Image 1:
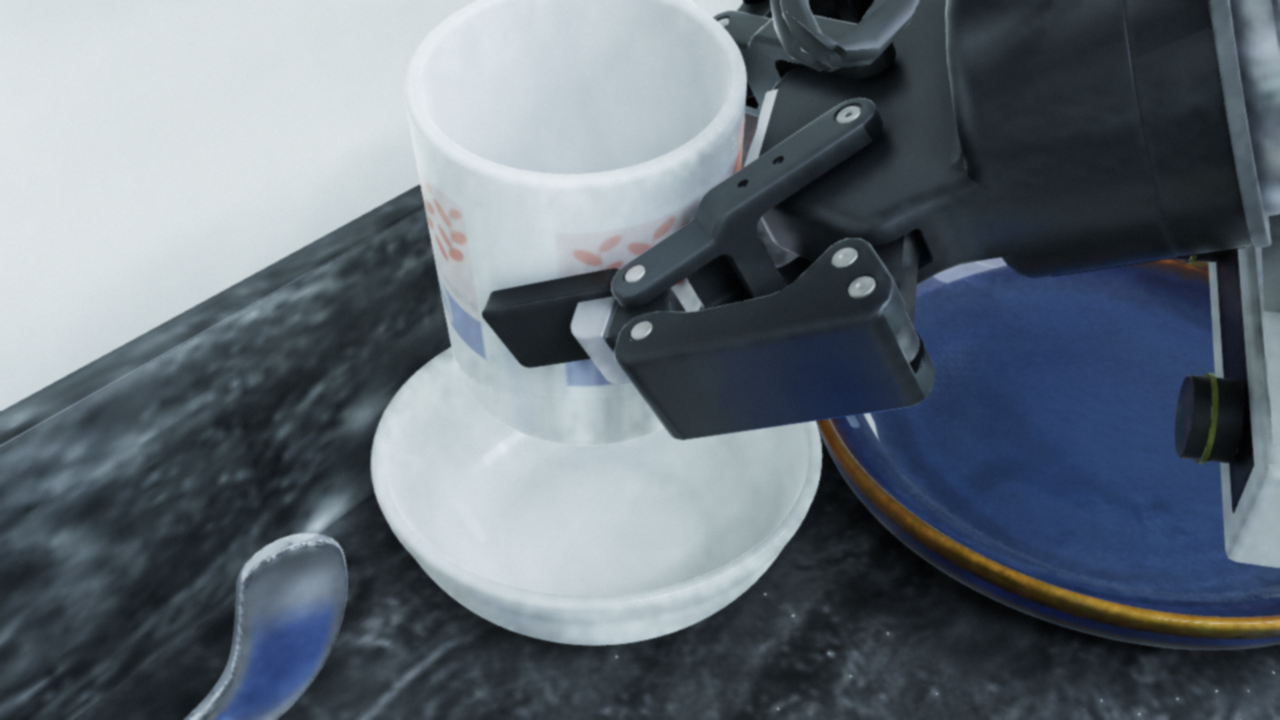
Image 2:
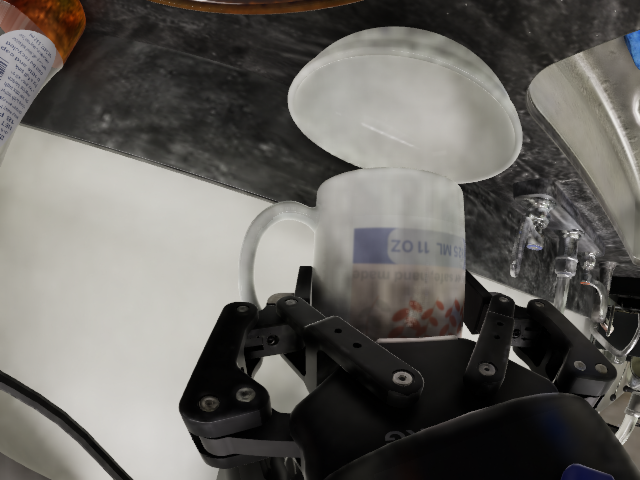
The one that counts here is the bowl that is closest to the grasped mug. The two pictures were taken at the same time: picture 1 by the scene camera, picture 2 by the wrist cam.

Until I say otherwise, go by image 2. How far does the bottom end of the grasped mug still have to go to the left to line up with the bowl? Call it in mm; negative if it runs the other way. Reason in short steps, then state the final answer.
Leading end at (390, 194), bowl at (401, 136)
Gap along the axis ≈ 37.5 mm
Pushed straight in, it lands at (402, 137)
Its miss has a component of 0.4 px to the right
Scale that way ≈ 1.66 px/mm
Offset = 0.4 / 1.66 = 0.2 mm
Final answer: 0.2
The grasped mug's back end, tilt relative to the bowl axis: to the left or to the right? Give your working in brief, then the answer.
Leading end at (390, 194)
50 mm back along its center line: (388, 285)
If it were straight, that would be at (368, 282)
The difference has a component of 20.0 px to the right
At about 1.85 px/mm, that's 20.0 / 1.85 = 10.8 mm
Its back end leans asin(10.8 / 50) = 12° that way, so its leading end points to the left
Final answer: right
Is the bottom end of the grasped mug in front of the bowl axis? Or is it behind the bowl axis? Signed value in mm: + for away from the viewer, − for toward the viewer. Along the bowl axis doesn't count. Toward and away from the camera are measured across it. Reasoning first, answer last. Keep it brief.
Image 2: leading end at (390, 194), bowl at (401, 136)
Image 1: leading end at (591, 338), bowl at (596, 434)
Let g be the gap along the axis, d the offset away from image 2's camera, and s the offset to the right in image 2
s ≈ 0.3 mm
In image 2 it looks 33.2 mm out along the axis: 0.87 g + 0.49 d = 33.2
In image 1 it looks -1.1 mm across the axis (right is positive): -0.99 d - 0.15 s = -1.1
Solving: g = 37.6 mm, d = 1.1 mm
Final answer: 1.1
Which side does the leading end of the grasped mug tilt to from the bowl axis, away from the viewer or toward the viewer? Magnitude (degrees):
away, 1 degree
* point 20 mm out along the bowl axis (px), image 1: (595, 384)
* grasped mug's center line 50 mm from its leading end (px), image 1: (583, 213)
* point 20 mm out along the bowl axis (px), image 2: (395, 166)
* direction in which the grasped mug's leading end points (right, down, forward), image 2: [0.06, -0.99, 0.15]
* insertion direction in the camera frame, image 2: [0.27, -0.96, 0.10]
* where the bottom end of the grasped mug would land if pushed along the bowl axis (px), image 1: (593, 434)
